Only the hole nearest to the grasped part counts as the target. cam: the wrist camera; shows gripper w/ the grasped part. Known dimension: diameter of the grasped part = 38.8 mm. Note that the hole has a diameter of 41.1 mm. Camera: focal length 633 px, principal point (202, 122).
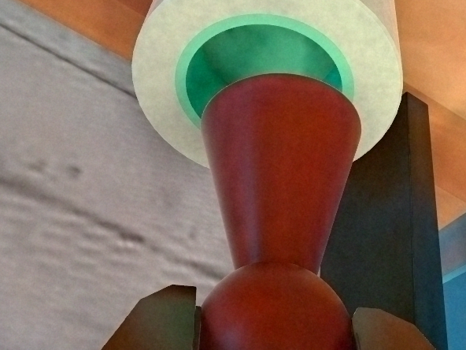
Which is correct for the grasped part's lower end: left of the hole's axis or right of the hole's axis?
right
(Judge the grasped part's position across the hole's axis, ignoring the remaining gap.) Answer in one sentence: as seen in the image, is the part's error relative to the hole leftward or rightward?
Its error is rightward.
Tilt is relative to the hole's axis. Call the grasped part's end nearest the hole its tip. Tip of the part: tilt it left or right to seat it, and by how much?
Right by 3.5°
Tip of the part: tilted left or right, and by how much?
Left by 3.5°
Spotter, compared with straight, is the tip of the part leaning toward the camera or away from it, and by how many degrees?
Toward the camera, 5.9°
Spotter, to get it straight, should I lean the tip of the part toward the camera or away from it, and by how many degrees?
Away from the camera, 5.9°
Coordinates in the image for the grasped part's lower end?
(279, 128)
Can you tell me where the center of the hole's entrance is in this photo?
(262, 90)
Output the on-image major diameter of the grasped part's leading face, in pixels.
160
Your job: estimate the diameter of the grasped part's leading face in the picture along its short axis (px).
106
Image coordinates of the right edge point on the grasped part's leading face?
(359, 135)
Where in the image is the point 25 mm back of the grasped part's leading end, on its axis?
(277, 214)
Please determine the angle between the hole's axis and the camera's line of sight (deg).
39.0
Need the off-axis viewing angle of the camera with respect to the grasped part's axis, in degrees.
48.2
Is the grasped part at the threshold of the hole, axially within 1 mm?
no
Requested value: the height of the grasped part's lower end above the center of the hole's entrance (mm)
14.5
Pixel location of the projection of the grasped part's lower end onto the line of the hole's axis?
(257, 127)
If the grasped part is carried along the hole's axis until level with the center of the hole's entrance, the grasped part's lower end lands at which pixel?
(283, 91)
